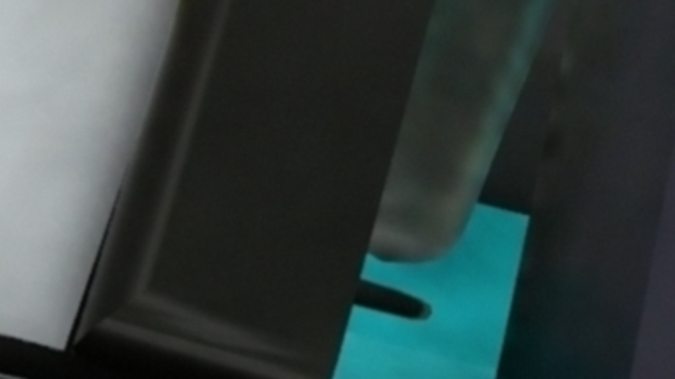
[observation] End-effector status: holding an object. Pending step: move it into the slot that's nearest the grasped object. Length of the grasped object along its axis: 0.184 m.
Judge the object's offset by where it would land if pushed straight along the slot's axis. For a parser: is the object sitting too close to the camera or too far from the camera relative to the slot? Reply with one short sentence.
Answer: It is too close to the camera.
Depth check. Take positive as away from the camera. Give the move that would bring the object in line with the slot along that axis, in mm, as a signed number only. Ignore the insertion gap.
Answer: +2
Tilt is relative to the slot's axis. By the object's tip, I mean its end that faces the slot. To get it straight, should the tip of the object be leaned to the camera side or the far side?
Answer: Lean it 5° to the camera side.
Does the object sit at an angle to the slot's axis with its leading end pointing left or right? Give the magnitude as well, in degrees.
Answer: 1 degree left
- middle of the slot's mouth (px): (353, 290)
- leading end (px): (368, 250)
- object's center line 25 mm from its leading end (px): (397, 162)
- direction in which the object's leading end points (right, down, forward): [-0.12, 0.38, 0.92]
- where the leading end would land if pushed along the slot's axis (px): (353, 311)
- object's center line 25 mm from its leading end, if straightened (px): (395, 138)
